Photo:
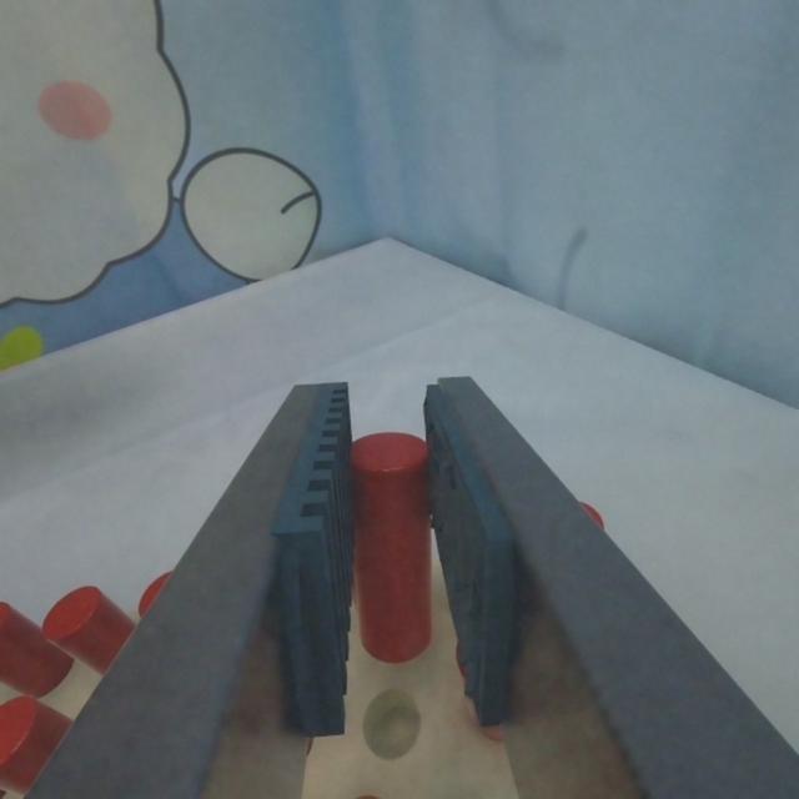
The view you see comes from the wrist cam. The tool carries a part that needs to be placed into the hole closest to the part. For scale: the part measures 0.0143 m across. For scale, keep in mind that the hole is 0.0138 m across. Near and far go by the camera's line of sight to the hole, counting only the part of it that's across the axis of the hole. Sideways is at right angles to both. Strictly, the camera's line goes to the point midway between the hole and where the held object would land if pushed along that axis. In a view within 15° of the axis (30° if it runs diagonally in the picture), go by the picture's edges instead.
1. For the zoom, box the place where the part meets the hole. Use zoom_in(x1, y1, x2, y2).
zoom_in(180, 340, 630, 790)
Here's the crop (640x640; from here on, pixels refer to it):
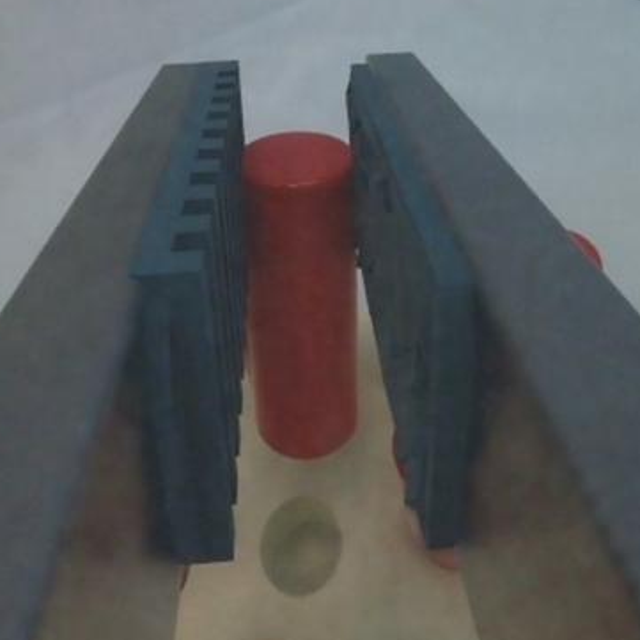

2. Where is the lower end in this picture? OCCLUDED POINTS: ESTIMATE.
(307, 415)

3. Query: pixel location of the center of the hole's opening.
(299, 542)

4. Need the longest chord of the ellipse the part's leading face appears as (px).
104 px

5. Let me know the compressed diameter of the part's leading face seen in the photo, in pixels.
87 px

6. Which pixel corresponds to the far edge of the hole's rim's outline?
(281, 502)

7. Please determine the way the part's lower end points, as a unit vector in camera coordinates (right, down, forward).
[0.03, 0.94, 0.33]

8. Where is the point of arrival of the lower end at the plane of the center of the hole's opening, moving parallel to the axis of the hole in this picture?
(347, 513)

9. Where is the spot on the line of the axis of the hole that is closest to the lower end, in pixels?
(246, 450)

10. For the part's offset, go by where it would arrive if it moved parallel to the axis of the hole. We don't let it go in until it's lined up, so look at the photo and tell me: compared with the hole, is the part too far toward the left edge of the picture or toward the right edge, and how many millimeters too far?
Toward the right edge, 9 mm

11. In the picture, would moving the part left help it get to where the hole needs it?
Yes

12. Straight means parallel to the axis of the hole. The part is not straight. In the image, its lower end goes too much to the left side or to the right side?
left

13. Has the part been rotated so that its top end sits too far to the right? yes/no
yes

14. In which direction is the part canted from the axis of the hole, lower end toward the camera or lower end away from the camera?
toward

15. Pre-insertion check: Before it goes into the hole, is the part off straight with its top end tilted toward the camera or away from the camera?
Its top end is tilted 11° away from the camera.
